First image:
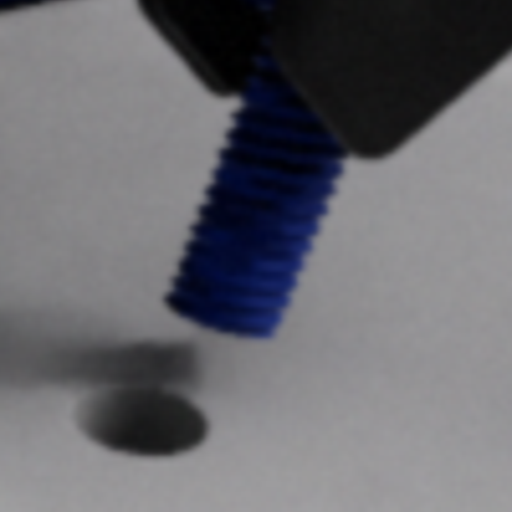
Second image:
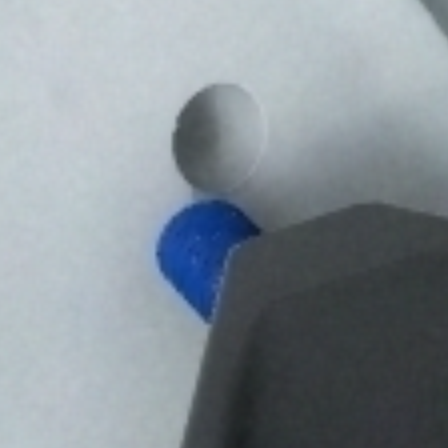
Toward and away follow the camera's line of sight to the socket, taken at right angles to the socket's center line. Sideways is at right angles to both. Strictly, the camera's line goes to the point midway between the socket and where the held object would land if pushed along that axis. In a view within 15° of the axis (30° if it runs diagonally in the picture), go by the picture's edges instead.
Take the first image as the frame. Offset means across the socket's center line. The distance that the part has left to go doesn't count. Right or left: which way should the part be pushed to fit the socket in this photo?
It should be pushed to the left.
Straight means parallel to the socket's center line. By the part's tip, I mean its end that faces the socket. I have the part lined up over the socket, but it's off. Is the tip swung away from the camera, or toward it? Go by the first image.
Toward the camera.
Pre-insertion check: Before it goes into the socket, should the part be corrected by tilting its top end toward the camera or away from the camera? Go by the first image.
Its top end should be tilted 13° toward the camera.
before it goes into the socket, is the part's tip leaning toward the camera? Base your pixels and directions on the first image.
yes
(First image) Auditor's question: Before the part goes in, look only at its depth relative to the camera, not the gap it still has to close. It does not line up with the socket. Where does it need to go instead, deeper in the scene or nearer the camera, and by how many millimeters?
Nearer the camera, 8 mm
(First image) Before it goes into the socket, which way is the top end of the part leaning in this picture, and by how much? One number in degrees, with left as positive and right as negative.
-6°
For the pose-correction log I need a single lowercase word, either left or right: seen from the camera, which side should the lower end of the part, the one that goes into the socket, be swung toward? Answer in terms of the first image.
right
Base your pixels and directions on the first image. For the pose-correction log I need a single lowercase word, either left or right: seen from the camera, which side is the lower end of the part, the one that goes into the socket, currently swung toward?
left
